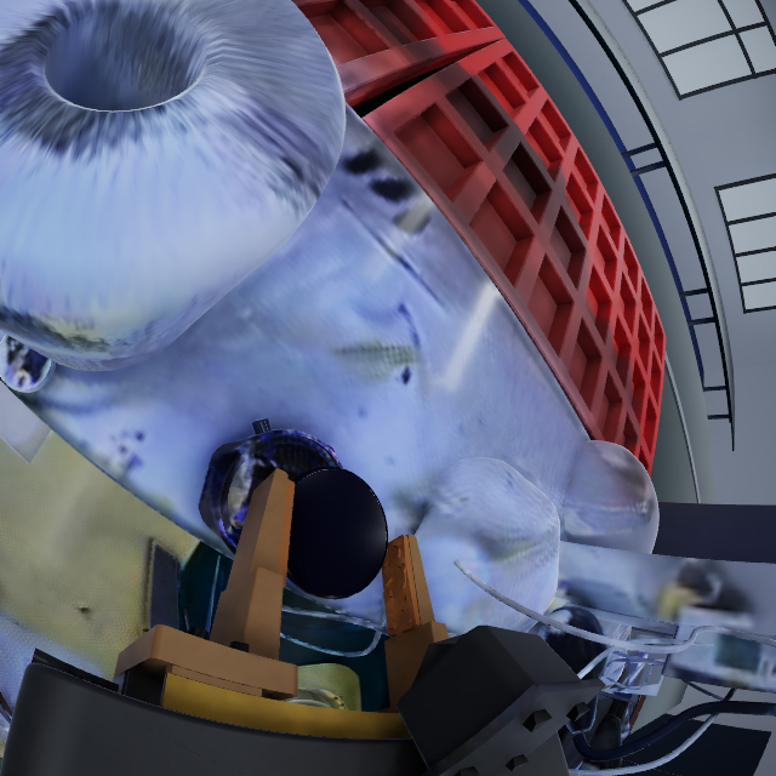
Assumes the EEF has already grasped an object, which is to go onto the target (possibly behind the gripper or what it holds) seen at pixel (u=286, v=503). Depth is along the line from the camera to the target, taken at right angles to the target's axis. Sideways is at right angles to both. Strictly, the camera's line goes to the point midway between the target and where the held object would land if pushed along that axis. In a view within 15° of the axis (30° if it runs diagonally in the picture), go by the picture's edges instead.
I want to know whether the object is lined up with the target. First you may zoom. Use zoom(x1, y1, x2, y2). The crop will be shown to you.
zoom(190, 340, 480, 630)
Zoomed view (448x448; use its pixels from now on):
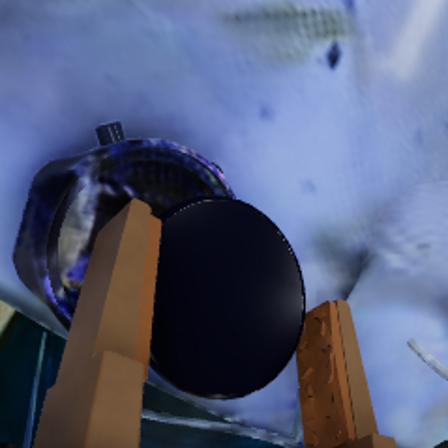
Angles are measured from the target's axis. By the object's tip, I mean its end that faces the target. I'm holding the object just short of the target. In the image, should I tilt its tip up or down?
Up
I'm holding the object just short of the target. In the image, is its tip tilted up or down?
Down
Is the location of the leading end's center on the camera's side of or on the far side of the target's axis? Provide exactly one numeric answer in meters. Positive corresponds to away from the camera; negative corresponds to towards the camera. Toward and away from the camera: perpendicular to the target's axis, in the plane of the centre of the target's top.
0.016
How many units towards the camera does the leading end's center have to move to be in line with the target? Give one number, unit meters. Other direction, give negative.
0.016
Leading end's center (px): (219, 297)
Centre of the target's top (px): (148, 252)
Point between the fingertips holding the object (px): (232, 275)
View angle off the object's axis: 33°
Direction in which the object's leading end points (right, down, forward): [-0.65, 0.33, 0.68]
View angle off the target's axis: 26°
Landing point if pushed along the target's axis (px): (201, 289)
